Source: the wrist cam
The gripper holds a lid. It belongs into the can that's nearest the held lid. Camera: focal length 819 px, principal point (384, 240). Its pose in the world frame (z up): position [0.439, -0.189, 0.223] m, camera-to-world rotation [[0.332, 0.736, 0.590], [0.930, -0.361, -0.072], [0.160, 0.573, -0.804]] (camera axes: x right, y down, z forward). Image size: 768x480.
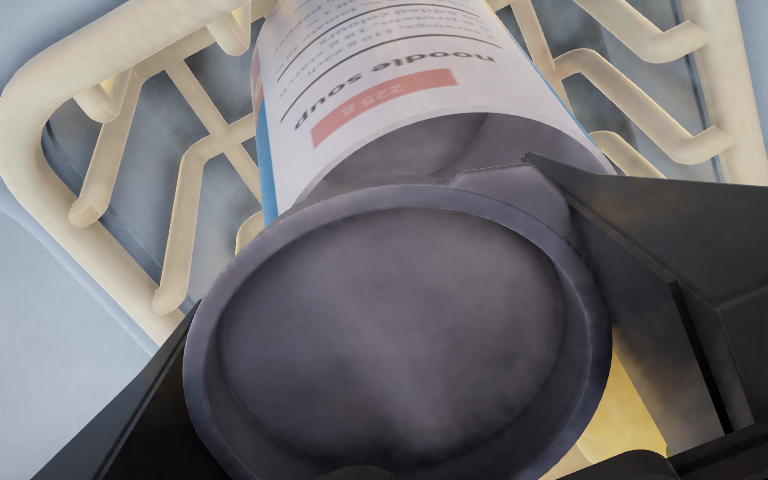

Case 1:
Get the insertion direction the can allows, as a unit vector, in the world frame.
[0.00, 0.00, -1.00]

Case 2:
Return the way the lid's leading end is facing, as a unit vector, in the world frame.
[0.12, 0.02, -0.99]

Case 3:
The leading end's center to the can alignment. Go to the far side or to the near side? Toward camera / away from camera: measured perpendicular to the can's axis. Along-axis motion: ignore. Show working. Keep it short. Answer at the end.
Leading end at (393, 336), can at (454, 272)
Gap along the axis ≈ 5.9 mm
Pushed straight in, it lands at (388, 313)
Its miss has a component of 19.6 px to the far side
Scale that way ≈ 4.45 px/mm
Offset = 19.6 / 4.45 = 4.4 mm
So: near side

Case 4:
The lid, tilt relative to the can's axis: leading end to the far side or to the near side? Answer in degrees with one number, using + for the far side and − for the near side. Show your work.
If it were straight, the lid would be seen about 43° from end-on
It's seen about 36° from end-on
Its rear end leans 43 - 36 = 7° to the near side, so its leading end points to the far side
So: 7

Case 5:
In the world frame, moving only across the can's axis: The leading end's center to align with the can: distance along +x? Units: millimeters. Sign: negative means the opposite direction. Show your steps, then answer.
Move right ≈ 12.8 mm, along [0.08, 1.00, 0.00]
Move to the far side ≈ -4.4 mm, along [1.00, -0.08, 0.00]
x: 12.8 × 0.08 + -4.4 × 1.0 = -3.4 mm
So: -3.4

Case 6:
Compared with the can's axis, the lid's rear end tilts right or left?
left

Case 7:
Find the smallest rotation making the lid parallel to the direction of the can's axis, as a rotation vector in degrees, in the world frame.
[-1, 7, 0]
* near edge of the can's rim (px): (412, 121)
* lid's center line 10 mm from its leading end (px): (401, 374)
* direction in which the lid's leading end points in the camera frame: [-0.10, -0.48, 0.87]
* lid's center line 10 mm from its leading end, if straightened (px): (404, 379)
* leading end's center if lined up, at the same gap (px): (462, 294)
